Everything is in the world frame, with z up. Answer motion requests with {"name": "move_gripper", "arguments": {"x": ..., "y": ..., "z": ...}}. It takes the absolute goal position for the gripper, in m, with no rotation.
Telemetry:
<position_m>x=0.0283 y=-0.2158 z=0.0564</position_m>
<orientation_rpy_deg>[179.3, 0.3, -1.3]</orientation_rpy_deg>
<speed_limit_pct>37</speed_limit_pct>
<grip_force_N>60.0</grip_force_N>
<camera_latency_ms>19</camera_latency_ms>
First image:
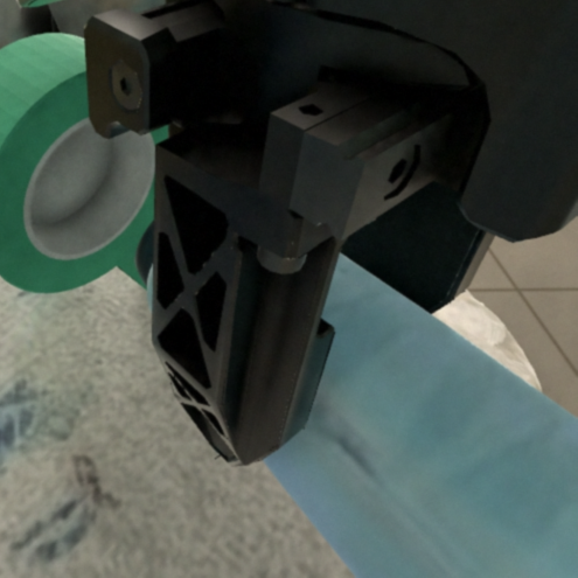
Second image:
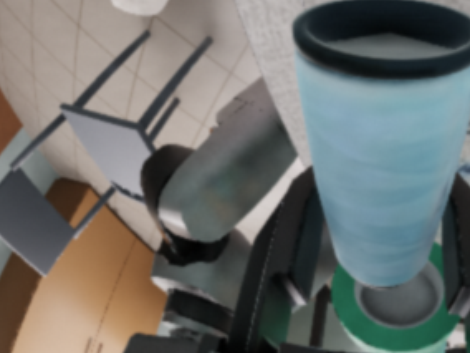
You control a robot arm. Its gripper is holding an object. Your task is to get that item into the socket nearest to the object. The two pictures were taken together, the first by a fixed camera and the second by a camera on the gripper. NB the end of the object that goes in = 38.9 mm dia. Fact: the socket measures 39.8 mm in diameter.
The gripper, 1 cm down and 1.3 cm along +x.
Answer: {"name": "move_gripper", "arguments": {"x": 0.0413, "y": -0.2158, "z": 0.0464}}
